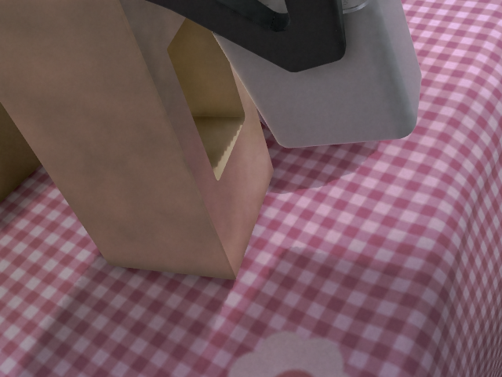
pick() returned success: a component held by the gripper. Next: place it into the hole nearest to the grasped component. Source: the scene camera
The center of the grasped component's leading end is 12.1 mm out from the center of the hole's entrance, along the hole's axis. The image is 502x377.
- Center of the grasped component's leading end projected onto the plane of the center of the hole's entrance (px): x=214, y=65
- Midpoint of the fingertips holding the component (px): x=329, y=22
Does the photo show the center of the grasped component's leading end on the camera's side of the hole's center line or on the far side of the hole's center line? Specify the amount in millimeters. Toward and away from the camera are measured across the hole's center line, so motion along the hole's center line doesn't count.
Far side, 2 mm
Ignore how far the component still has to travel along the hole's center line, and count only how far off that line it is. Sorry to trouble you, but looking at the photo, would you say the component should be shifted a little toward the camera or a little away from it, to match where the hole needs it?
toward
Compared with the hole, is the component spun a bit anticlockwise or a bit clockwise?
anticlockwise
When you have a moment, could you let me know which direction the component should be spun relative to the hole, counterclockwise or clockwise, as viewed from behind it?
Clockwise
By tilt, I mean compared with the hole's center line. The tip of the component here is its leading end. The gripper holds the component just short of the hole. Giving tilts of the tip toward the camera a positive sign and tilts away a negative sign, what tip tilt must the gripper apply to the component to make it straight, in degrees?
+6°
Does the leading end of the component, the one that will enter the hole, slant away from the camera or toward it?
away
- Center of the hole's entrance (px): x=212, y=88
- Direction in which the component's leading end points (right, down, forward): [-0.89, 0.04, 0.46]
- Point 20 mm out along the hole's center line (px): x=280, y=88
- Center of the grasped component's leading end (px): x=255, y=65
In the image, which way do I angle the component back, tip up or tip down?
Tip up
